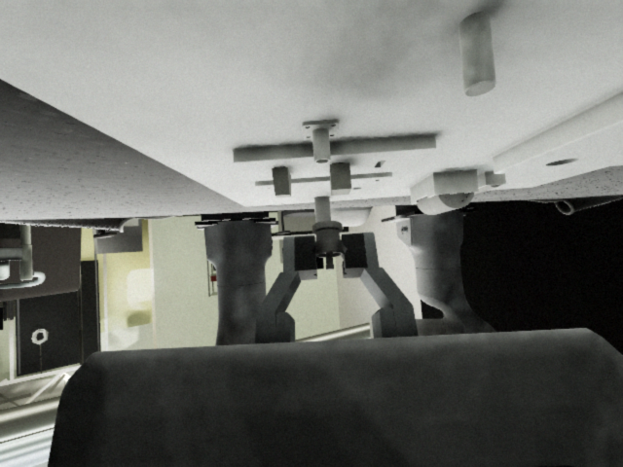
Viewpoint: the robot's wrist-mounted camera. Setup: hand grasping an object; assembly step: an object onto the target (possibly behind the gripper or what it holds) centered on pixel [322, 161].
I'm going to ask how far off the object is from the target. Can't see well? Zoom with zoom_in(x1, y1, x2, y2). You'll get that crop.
zoom_in(230, 120, 400, 290)
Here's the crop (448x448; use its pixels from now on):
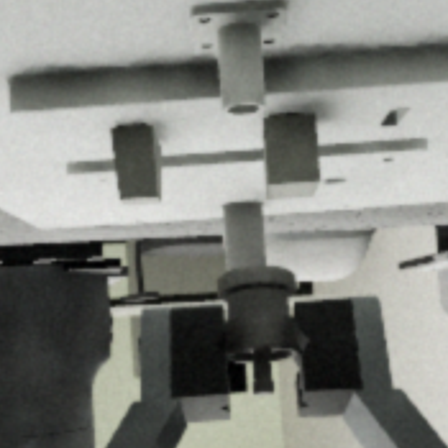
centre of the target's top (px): [243, 109]
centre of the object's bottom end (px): [256, 277]
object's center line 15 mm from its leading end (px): [261, 356]
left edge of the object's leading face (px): [216, 280]
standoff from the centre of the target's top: 32.0 mm
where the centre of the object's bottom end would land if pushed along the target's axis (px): [244, 109]
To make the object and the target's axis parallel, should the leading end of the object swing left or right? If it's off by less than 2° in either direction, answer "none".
none
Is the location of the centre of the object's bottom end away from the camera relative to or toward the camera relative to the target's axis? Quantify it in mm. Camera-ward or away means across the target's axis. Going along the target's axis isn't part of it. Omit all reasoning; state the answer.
0.2 mm toward
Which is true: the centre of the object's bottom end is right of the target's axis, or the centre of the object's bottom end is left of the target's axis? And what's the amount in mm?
0.2 mm right
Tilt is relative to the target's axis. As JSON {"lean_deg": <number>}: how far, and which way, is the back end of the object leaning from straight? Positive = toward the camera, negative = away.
{"lean_deg": 14}
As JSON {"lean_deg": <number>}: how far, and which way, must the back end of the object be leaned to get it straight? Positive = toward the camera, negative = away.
{"lean_deg": -14}
